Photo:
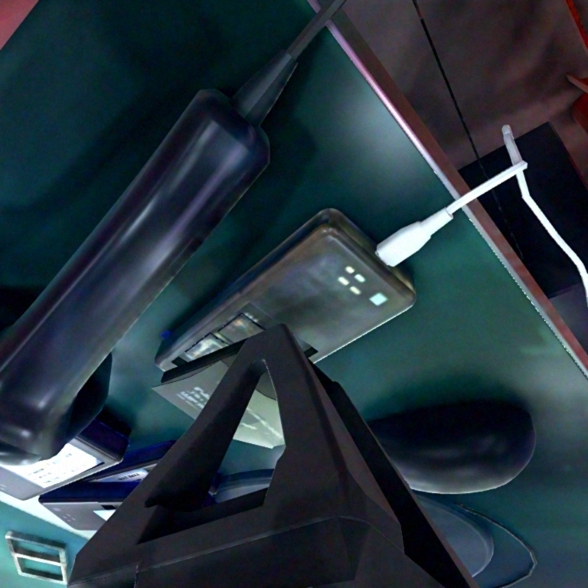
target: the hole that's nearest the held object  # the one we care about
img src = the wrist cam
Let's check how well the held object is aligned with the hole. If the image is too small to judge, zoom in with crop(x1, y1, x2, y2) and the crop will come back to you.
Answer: crop(90, 190, 440, 540)
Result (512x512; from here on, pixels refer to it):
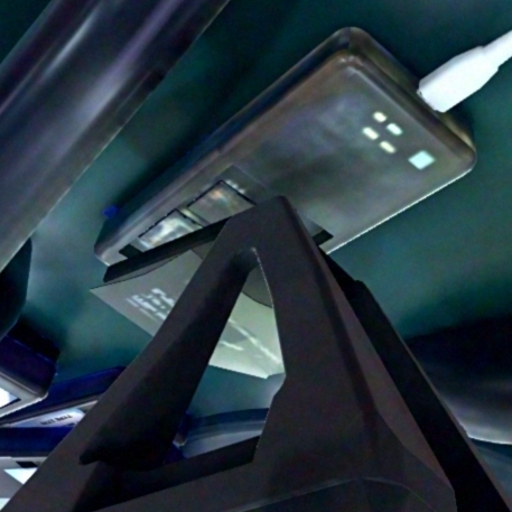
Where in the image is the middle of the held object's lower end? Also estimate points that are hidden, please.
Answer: (229,272)
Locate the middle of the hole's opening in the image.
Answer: (221,244)
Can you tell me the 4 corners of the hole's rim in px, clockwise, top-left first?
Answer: (116,251), (232,163), (335,236), (212,309)
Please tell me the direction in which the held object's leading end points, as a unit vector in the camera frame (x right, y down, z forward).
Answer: [0.13, -0.70, 0.70]
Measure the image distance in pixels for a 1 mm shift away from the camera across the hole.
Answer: 2.2
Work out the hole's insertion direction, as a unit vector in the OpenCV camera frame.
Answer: [0.12, -0.68, 0.72]
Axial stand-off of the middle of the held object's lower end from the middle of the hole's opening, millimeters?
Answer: 23 mm
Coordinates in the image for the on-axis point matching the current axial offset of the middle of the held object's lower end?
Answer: (204,312)
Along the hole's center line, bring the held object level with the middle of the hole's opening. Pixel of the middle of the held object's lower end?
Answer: (246,203)
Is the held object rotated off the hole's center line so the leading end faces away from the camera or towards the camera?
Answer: towards
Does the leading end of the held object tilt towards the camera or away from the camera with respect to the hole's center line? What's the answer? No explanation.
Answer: towards
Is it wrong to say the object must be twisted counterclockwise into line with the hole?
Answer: No
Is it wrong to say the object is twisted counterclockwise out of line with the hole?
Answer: Yes
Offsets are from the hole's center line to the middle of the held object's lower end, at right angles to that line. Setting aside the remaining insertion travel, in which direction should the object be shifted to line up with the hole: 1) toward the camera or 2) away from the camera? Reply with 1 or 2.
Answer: 2
